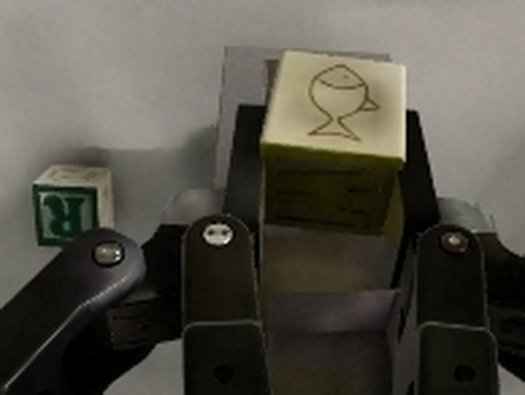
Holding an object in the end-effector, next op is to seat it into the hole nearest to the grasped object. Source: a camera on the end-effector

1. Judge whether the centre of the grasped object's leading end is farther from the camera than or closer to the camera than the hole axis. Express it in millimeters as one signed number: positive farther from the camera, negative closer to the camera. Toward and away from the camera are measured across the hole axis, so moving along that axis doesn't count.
-8.8
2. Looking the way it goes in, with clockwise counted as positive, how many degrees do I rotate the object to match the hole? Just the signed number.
-9
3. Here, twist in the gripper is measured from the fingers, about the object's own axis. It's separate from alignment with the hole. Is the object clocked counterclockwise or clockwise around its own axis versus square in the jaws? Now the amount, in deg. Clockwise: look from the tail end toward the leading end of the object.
clockwise, 6°
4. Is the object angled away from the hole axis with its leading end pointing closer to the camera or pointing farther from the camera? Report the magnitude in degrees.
farther, 8°
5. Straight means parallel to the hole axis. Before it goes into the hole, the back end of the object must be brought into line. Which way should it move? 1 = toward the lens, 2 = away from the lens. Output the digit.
2
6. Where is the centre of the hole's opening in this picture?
(323, 192)
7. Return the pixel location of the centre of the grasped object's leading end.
(327, 183)
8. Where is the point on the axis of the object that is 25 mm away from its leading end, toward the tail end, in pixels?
(337, 114)
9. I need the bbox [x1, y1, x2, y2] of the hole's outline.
[264, 151, 389, 236]
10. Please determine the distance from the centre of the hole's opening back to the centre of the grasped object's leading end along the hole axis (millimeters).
11.8 mm
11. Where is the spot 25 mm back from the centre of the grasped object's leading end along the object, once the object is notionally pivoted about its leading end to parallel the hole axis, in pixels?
(339, 104)
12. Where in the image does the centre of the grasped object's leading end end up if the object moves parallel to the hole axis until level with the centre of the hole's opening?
(321, 215)
